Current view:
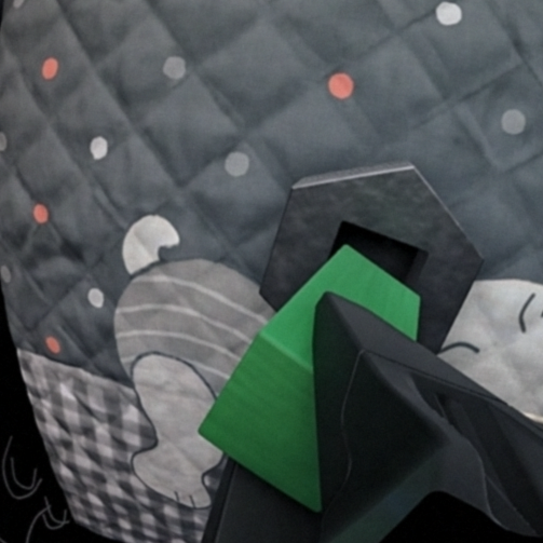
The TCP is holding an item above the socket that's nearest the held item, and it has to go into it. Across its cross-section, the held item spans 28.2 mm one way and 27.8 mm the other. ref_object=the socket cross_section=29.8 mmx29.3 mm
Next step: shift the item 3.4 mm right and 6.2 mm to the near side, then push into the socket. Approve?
Not yet. Swing the item's rear end 8° right and 4° to the far side, pivoting on its leading end. Roll it 14° counterclockwise, as seen from its rear end. Then make that move, and guide it straight in.
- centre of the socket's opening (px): (370, 277)
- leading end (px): (358, 304)
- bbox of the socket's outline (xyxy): [312, 219, 429, 329]
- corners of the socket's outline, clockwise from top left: (341, 219), (429, 252), (395, 329), (312, 300)
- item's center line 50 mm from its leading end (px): (317, 385)
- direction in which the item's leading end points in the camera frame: [0.20, -0.27, 0.94]
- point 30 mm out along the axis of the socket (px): (369, 316)
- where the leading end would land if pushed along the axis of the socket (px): (358, 294)
